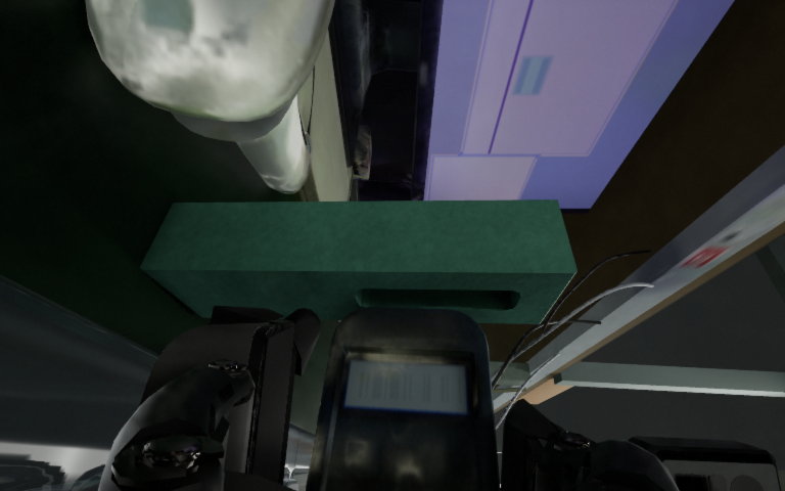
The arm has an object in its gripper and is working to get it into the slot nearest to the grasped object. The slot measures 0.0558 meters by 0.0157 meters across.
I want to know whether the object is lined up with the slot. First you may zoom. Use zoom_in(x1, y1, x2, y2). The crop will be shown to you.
zoom_in(230, 171, 550, 491)
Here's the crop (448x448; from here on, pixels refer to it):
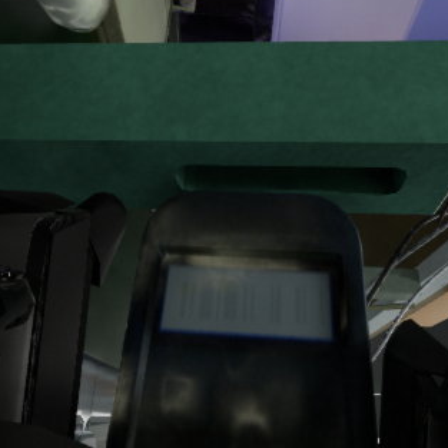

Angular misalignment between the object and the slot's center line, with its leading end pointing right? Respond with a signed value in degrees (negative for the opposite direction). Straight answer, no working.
1

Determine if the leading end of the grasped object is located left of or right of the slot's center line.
Left

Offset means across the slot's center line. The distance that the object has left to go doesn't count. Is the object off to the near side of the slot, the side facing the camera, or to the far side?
far

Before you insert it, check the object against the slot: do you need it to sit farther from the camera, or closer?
Closer

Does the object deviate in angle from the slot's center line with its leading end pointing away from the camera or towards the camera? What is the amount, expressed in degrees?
Away, 1°

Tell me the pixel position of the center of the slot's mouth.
[288, 180]

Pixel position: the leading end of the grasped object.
[252, 197]

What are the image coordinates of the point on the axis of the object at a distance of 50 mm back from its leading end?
[241, 423]

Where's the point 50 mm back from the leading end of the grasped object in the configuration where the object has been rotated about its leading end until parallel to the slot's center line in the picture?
[246, 423]

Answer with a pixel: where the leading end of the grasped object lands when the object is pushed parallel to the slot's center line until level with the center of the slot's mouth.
[252, 194]
